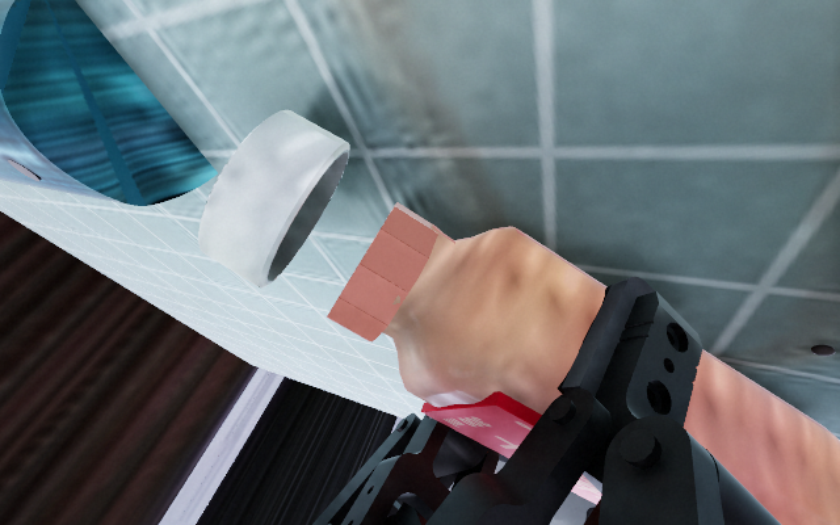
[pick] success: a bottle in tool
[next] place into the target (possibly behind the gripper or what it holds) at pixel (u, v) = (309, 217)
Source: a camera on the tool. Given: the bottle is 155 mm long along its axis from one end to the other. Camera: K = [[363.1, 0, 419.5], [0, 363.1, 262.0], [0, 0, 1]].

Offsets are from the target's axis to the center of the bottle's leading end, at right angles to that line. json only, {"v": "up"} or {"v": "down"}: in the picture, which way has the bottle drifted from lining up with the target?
{"v": "down"}
